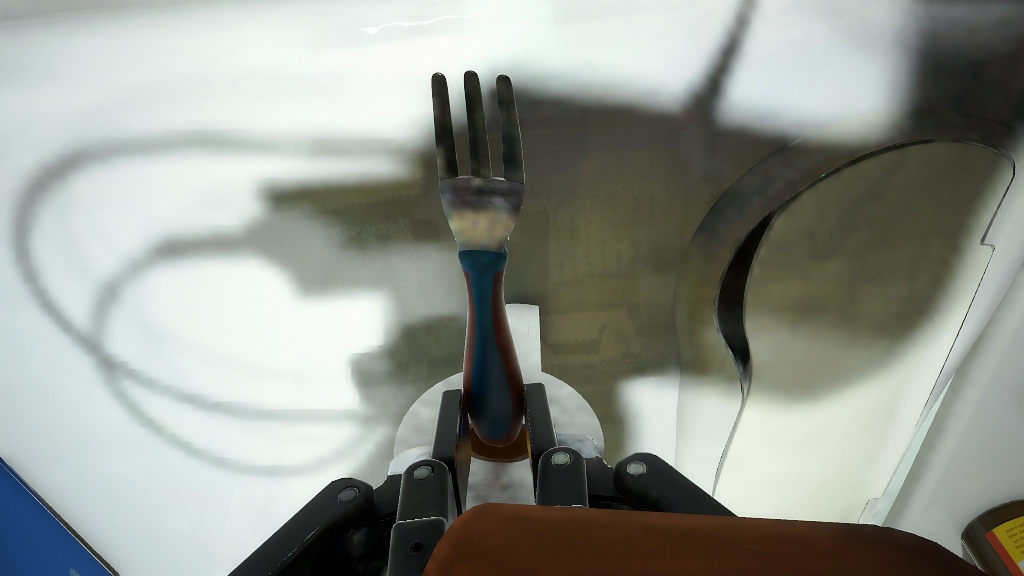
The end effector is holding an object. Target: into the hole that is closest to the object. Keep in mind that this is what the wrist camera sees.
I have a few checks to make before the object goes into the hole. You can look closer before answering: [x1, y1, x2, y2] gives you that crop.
[340, 240, 630, 530]
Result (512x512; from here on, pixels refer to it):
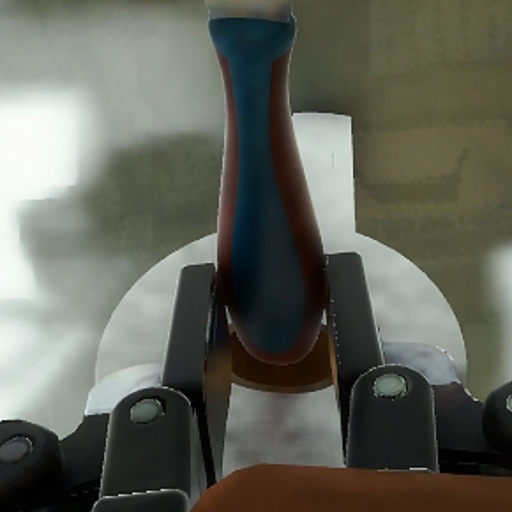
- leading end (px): [278, 357]
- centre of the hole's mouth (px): [280, 353]
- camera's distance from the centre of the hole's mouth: 23.4 cm
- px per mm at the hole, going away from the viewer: 4.0
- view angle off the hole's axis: 37.6°
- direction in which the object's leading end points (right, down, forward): [0.02, 0.73, 0.69]
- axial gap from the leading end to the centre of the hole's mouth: 3 mm
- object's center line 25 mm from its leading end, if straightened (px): [273, 272]
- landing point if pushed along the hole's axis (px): [279, 367]
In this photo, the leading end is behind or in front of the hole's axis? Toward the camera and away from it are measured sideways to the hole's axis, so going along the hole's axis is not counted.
in front
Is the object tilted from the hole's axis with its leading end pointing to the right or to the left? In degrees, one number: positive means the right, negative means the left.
0.3
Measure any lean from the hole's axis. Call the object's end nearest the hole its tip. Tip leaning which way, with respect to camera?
Away from the camera.
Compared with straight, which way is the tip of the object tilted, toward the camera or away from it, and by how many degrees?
Away from the camera, 4.3°
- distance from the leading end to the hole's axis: 3 mm
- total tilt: 4.3°
